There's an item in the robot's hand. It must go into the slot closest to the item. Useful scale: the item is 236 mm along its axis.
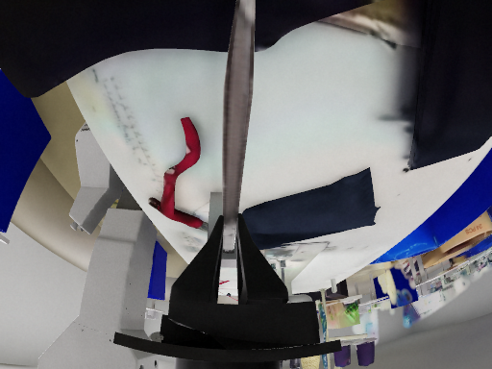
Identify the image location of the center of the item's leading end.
(228, 248)
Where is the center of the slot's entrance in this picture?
(228, 251)
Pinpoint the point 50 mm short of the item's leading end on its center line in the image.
(229, 229)
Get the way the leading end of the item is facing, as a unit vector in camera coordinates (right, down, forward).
[-0.09, 0.59, 0.80]
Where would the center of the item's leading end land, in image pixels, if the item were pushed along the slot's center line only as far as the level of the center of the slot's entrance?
(228, 253)
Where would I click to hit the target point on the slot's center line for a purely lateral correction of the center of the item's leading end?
(228, 246)
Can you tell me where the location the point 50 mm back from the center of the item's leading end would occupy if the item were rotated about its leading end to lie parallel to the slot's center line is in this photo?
(228, 228)
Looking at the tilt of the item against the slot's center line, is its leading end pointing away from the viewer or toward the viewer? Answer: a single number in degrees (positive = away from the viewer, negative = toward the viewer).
+1.3
